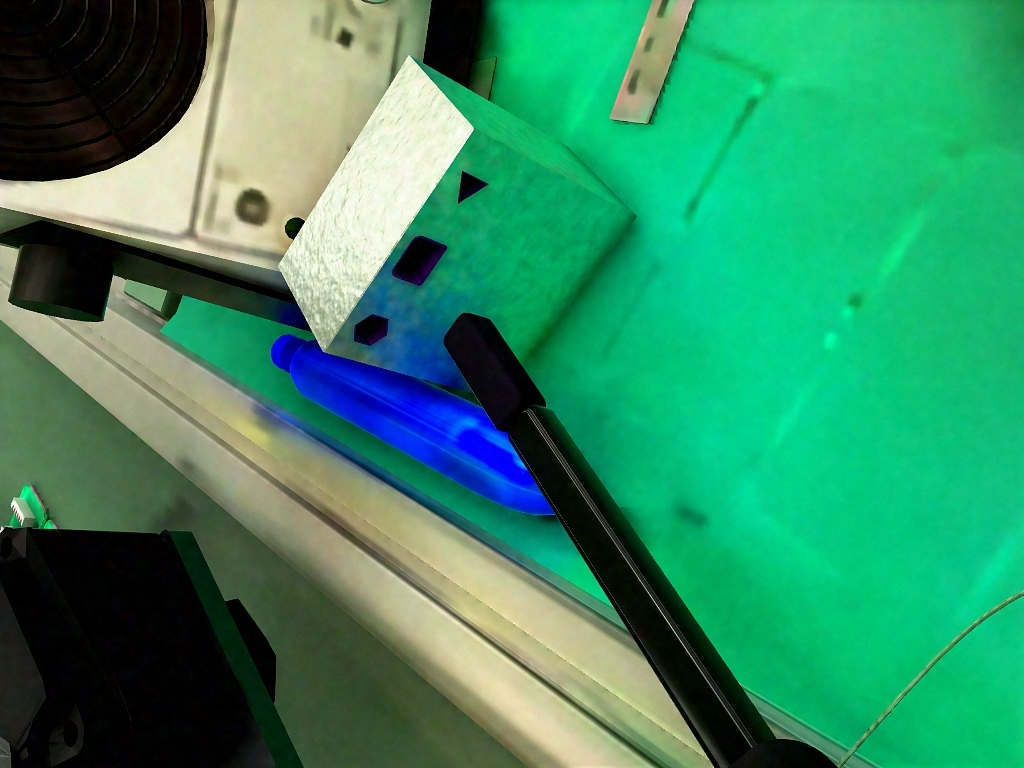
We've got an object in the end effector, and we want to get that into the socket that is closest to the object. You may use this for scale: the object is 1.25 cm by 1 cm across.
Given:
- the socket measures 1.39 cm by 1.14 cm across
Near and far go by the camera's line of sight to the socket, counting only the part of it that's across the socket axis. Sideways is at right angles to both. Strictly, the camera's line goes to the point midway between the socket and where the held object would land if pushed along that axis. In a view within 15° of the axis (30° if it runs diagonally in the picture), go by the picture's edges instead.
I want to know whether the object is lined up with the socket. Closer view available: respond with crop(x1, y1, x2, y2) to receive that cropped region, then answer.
crop(330, 190, 580, 440)
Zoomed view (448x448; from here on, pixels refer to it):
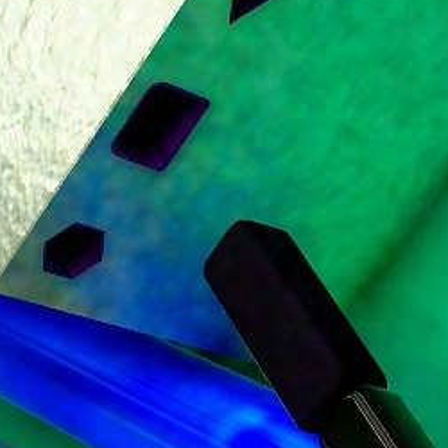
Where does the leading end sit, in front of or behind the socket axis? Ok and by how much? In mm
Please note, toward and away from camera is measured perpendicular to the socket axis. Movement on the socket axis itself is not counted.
2.2 mm behind
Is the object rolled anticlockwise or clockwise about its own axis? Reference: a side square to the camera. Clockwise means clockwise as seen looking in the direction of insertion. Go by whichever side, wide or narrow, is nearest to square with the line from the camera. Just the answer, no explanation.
Anticlockwise
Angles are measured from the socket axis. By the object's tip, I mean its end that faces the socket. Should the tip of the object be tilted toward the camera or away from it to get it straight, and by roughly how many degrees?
Away from the camera, 2.4°
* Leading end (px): (237, 245)
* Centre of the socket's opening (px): (159, 126)
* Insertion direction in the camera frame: [-0.45, -0.64, 0.63]
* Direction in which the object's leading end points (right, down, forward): [-0.44, -0.67, 0.59]
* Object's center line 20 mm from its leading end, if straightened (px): (293, 326)
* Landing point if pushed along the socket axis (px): (162, 136)
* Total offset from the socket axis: 2.3 mm
